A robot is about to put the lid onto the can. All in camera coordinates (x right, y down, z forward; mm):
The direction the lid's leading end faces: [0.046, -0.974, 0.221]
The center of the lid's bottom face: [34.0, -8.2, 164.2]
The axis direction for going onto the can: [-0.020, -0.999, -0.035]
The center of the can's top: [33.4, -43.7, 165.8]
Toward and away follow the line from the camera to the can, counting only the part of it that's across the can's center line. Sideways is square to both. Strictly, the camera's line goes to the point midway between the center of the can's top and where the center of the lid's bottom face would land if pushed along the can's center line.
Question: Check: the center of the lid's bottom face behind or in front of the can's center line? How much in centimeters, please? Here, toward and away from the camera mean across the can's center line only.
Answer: 0.28 cm in front
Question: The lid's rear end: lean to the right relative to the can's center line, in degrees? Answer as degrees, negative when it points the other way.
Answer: -0.7
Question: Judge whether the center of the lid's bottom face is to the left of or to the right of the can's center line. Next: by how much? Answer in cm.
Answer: 0.04 cm right
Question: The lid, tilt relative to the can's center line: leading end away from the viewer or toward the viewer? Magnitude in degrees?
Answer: 15.2 degrees away
